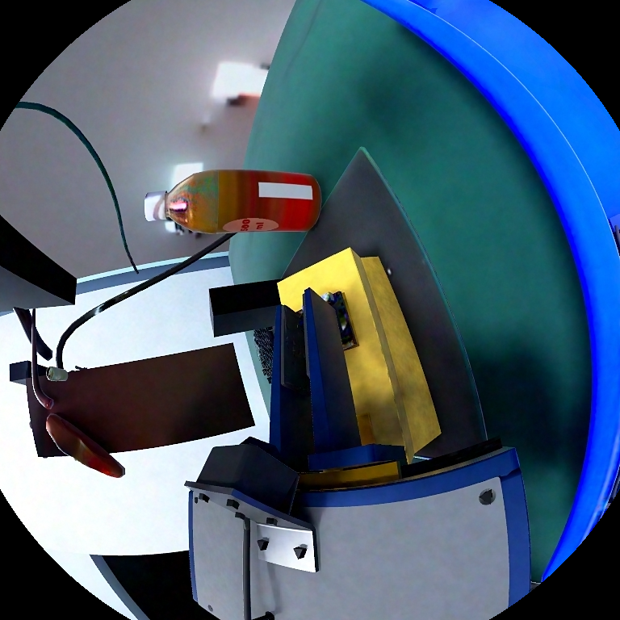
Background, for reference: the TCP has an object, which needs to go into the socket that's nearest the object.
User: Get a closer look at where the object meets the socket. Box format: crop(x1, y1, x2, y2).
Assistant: crop(280, 260, 400, 380)
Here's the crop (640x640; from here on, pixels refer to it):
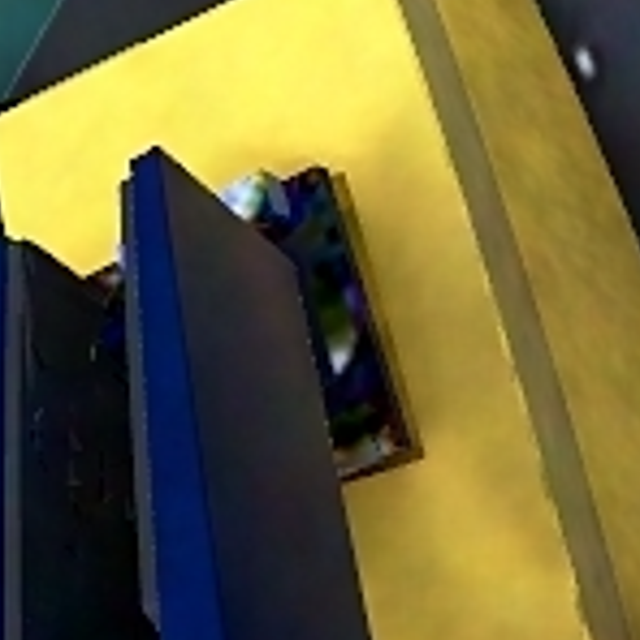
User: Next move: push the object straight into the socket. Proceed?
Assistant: No. Swing the object's rear end 3.3 deg closer to the camera, pivoting on its leading end. Roll it 2.1 deg clockwise, as seen from its rear end. Then slide it straight in.
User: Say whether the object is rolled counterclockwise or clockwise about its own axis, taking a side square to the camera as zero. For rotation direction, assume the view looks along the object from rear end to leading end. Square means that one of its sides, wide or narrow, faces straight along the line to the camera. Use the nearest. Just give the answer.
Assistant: Counterclockwise
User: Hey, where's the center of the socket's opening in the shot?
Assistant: (251, 357)
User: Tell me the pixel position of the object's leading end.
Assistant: (242, 358)
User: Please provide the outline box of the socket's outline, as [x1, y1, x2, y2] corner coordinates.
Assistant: [99, 167, 426, 537]
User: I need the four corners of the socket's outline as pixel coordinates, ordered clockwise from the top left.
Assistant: (99, 268), (343, 167), (426, 458), (162, 537)
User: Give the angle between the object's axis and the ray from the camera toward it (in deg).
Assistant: 30.8
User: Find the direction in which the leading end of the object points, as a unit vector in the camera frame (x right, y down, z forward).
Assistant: [0.55, 0.17, 0.82]
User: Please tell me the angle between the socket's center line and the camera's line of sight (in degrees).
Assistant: 27.1
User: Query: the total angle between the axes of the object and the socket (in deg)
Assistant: 3.6
